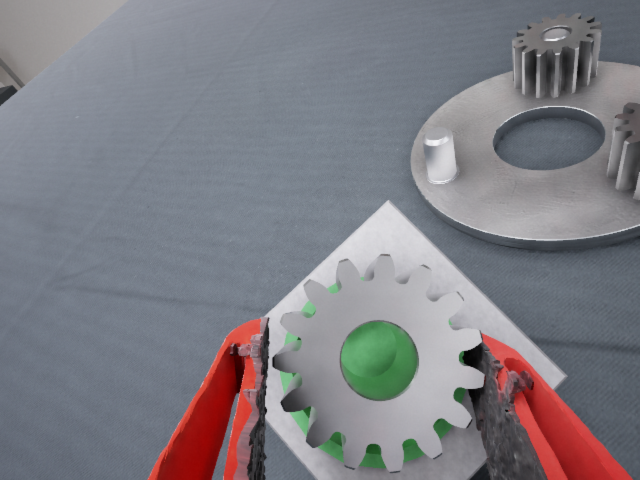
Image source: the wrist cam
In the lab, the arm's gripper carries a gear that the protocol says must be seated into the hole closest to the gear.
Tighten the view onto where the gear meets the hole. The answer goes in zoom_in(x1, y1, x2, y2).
zoom_in(280, 140, 620, 480)
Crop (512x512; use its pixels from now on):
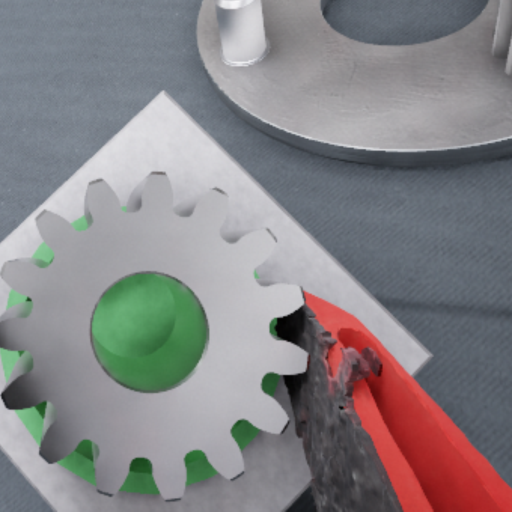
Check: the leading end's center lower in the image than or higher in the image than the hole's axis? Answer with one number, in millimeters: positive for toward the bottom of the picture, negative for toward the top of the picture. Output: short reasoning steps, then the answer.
Leading end at (131, 311), hole at (139, 344)
Gap along the axis ≈ 8.4 mm
Pushed straight in, it lands at (128, 308)
Its miss has a component of 35.3 px toward the top of the picture
Scale that way ≈ 5.66 px/mm
Offset = 35.3 / 5.66 = 6.2 mm
Answer: -6.2
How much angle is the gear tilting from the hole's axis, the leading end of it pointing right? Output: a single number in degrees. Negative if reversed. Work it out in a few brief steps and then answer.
Leading end at (131, 311)
20 mm back along its center line: (144, 326)
If it were straight, that would be at (141, 322)
The difference has a component of 3.3 px right
At about 7.17 px/mm, that's 3.3 / 7.17 = 0.5 mm
Its rear end leans asin(0.5 / 20) = 1° that way, so its leading end points left
Answer: -1
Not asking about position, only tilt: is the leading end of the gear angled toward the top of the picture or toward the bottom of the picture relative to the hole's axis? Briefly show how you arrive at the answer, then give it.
Leading end at (131, 311)
20 mm back along its center line: (144, 326)
If it were straight, that would be at (141, 322)
The difference has a component of 4.2 px toward the bottom of the picture
At about 7.37 px/mm, that's 4.2 / 7.37 = 0.6 mm
Its rear end leans asin(0.6 / 20) = 2° that way, so its leading end points toward the top of the picture
Answer: Up
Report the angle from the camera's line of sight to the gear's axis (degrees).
8°
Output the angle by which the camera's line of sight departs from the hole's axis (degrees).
8°
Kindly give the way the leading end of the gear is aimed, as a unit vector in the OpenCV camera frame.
[0.02, 0.15, 0.99]
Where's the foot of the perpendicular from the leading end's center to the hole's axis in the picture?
(143, 349)
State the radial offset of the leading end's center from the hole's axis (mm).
6.5 mm
